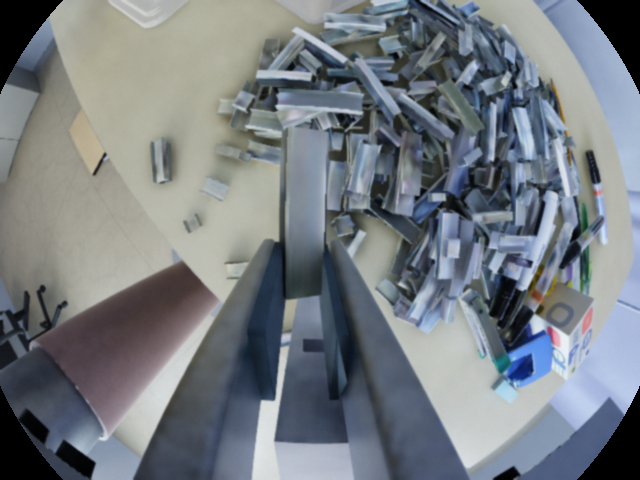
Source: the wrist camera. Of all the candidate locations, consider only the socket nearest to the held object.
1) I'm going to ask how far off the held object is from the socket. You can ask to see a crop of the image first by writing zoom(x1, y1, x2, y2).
zoom(120, 150, 440, 470)
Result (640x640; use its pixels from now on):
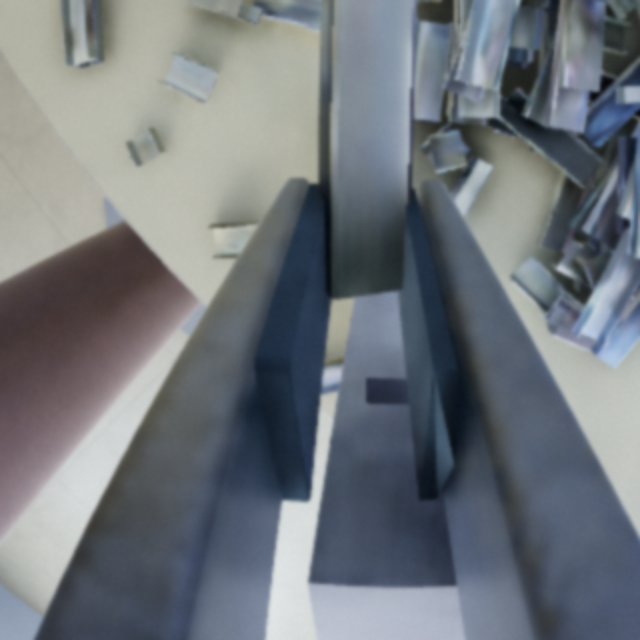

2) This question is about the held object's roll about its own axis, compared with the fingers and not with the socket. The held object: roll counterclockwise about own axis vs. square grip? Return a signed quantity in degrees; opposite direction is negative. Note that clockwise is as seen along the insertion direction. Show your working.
Across its leading end, its midline runs from (326, 292) to (401, 281)
Square in the fingers, that would run from (324, 286) to (405, 287)
So it's rolled about 23° counterclockwise
Final answer: +23

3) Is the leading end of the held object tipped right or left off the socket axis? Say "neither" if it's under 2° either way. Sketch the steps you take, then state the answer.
Leading end at (364, 287)
30 mm back along its center line: (367, 88)
If it were straight, that would be at (370, 88)
The difference has a component of 3.3 px left
At about 6.96 px/mm, that's 3.3 / 6.96 = 0.5 mm
Its rear end leans asin(0.5 / 30) = 1° that way, so its leading end points right
Final answer: neither

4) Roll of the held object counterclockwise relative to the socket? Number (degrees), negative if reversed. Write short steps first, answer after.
Across its leading end, its midline runs from (326, 292) to (401, 281)
Matched to the socket, that would run from (324, 286) to (405, 288)
So it's rolled about 26° counterclockwise
Final answer: +26

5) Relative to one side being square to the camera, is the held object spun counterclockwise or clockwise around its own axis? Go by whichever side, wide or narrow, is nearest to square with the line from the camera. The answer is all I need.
counterclockwise

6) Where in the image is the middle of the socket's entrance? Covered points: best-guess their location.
(407, 391)

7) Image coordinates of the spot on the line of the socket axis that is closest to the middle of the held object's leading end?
(413, 288)

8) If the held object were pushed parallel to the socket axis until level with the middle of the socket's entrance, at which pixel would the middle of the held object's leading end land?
(363, 390)

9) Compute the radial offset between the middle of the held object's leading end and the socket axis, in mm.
7.5
